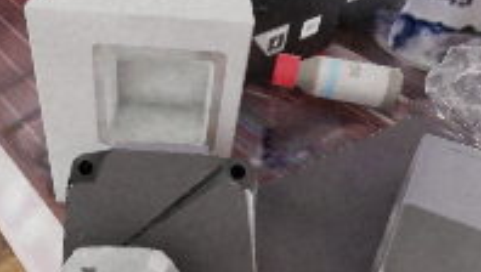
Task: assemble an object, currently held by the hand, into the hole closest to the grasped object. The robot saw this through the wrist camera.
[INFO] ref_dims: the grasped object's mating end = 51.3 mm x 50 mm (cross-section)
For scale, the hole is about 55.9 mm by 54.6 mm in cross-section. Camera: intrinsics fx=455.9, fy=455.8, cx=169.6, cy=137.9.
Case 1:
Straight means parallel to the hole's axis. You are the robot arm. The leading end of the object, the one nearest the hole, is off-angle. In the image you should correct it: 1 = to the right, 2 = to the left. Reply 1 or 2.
1
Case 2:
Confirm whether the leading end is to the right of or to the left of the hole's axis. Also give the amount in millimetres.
4.9 mm right
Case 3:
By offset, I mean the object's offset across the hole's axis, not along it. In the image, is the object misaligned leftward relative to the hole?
No
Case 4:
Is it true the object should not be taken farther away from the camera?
Yes
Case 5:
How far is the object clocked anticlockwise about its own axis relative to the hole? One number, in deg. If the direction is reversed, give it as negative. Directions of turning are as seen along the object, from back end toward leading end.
0
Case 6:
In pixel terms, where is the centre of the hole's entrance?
(157, 102)
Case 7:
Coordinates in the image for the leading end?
(157, 171)
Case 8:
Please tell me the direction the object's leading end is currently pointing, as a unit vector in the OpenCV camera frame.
[0.00, -0.71, 0.71]
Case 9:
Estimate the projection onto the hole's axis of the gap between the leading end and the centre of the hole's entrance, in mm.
15.0
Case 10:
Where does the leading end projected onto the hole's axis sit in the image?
(155, 119)
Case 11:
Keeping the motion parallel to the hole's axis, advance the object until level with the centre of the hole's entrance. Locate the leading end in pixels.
(159, 153)
